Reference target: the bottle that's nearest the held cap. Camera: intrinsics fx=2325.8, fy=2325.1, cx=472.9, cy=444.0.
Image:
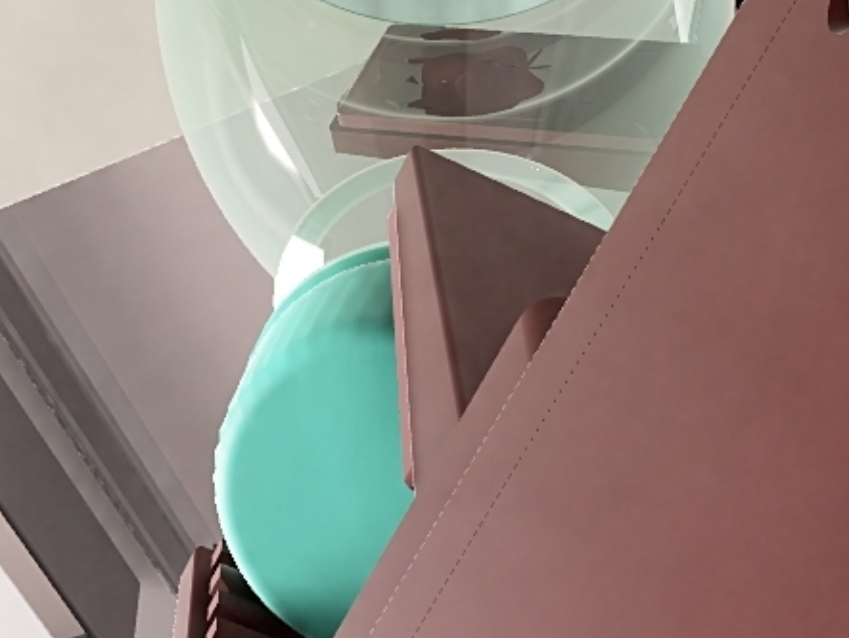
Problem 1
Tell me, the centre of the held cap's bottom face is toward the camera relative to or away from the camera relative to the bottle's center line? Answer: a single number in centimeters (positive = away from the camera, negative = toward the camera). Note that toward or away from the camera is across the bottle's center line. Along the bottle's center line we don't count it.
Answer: -0.09

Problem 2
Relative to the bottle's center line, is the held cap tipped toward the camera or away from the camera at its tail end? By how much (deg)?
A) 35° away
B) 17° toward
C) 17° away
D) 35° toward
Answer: B

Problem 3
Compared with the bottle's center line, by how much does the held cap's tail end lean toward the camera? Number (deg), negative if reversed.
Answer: 17

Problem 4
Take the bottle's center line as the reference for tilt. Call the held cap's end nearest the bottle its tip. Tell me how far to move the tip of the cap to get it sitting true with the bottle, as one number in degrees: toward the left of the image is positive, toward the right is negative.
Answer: 8°

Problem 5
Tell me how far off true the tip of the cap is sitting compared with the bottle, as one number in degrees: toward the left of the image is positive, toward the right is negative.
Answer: -8°
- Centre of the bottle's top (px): (456, 309)
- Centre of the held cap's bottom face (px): (434, 417)
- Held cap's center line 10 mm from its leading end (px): (418, 467)
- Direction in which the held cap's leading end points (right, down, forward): [0.12, -0.43, 0.90]
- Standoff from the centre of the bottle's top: 1.60 cm
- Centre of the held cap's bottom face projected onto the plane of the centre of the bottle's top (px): (432, 302)
